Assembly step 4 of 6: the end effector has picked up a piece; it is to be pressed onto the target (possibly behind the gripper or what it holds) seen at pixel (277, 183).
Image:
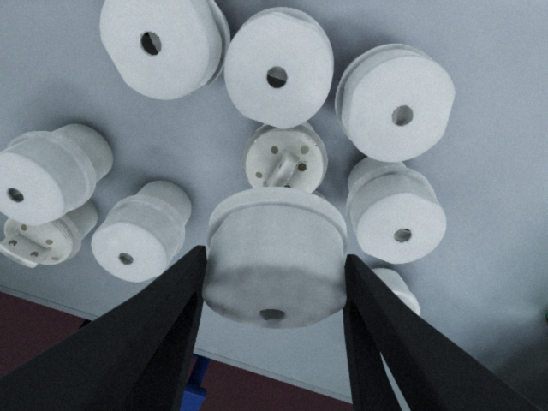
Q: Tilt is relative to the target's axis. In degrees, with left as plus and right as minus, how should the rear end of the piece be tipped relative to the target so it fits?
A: +3°
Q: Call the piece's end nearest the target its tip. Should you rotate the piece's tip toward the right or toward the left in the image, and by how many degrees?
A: Toward the right, 3°
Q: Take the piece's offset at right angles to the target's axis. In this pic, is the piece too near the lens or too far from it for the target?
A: Too near
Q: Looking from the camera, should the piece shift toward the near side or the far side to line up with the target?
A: Far side
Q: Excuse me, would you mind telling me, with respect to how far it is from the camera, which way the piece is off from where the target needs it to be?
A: Too near the camera
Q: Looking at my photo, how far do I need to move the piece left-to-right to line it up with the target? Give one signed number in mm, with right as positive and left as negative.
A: -2.4 mm
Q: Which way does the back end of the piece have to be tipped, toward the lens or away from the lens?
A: Toward the lens
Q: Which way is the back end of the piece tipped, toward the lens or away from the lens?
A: Away from the lens
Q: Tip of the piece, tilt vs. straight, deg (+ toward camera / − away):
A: 18°
